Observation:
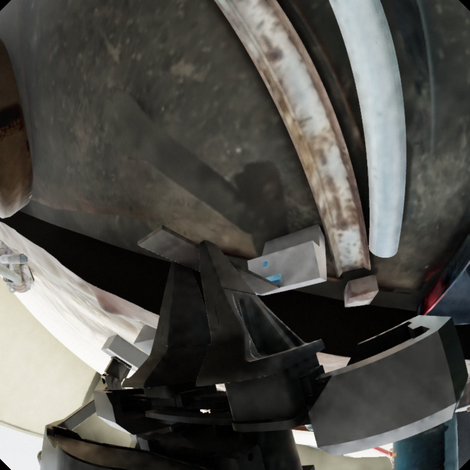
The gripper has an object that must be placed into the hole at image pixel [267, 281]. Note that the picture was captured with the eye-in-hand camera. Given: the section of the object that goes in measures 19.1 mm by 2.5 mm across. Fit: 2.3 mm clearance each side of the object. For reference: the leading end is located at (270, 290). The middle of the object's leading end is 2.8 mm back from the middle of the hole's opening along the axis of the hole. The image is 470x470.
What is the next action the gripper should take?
Swing the object's tail end 7° toward the bottom of the picture and 4° toward the viewer, pivoting on its leading end. Roll it 8° clockwise, as seen from its tail end. Shift the object 0.0073 m toward the top of the picture and 0.0059 m away from the viewer. Then push it straight in.
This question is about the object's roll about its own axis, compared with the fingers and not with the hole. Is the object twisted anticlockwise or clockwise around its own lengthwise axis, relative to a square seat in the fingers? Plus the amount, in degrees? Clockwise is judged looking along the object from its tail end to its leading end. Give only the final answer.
3° clockwise
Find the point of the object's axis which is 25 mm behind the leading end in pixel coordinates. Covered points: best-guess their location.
(254, 283)
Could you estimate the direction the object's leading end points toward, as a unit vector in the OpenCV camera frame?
[0.60, 0.40, 0.69]
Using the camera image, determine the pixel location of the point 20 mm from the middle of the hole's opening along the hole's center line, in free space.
(256, 278)
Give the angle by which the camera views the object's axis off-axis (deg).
32
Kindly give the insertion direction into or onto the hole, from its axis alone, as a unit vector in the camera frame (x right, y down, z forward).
[0.59, 0.28, 0.76]
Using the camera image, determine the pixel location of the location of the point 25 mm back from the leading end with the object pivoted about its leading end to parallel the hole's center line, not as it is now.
(255, 288)
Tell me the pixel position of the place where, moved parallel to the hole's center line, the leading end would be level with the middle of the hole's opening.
(271, 290)
